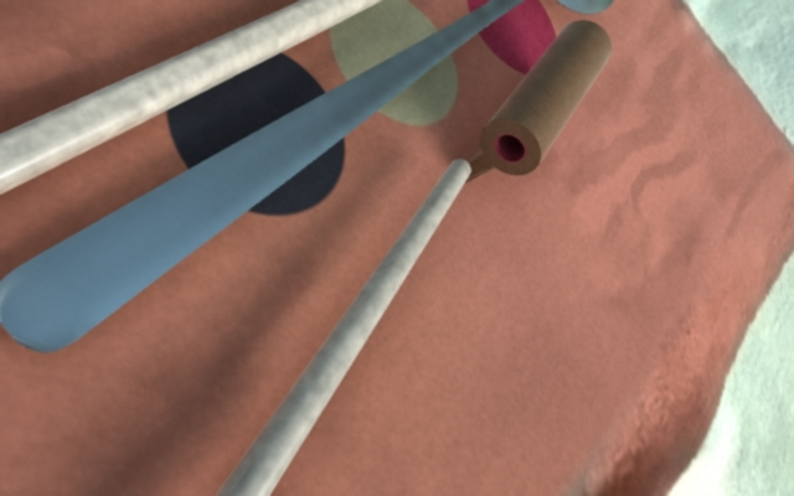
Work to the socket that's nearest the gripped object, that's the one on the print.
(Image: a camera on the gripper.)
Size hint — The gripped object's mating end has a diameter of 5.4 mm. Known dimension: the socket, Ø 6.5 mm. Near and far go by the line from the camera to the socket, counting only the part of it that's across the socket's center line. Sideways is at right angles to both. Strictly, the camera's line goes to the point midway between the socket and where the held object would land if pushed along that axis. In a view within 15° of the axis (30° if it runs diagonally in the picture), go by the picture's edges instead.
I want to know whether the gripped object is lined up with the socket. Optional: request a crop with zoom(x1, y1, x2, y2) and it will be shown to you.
zoom(380, 90, 560, 270)
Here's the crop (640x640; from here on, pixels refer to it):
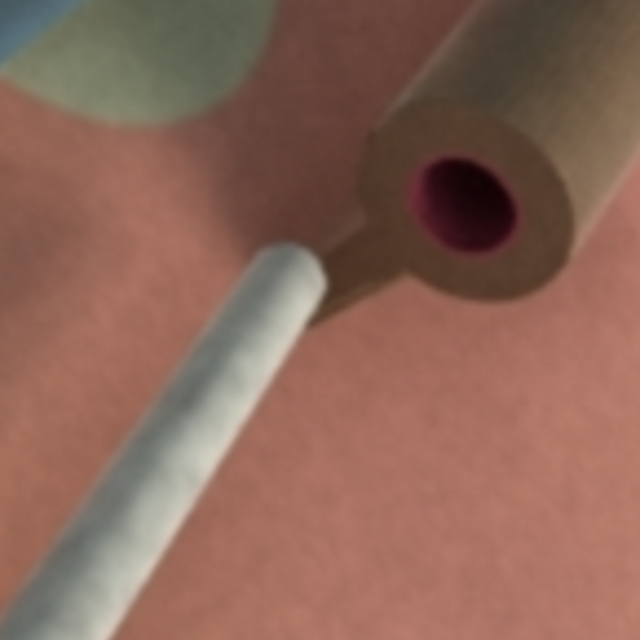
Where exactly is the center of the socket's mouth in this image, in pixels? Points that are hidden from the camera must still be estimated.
(463, 206)
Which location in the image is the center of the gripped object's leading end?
(295, 267)
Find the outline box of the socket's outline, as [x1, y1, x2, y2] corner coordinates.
[412, 158, 516, 252]
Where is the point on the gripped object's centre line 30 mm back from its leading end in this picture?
(71, 603)
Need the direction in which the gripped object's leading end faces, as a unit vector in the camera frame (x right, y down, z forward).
[0.45, -0.66, 0.60]
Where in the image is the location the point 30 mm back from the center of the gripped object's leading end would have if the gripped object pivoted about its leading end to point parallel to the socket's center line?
(46, 584)
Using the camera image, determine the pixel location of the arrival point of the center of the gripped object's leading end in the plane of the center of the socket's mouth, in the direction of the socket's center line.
(348, 200)
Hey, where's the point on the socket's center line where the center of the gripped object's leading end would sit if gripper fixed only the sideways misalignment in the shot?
(413, 275)
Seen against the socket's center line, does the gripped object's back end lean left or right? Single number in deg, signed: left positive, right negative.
-3
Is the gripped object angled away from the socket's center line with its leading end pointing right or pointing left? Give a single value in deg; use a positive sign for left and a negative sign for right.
+3
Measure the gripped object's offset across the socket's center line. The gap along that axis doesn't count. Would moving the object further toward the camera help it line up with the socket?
Yes
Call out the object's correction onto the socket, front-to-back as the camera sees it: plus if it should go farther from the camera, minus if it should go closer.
-5.1 mm
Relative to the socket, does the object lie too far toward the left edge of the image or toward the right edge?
It lies too far toward the left edge.
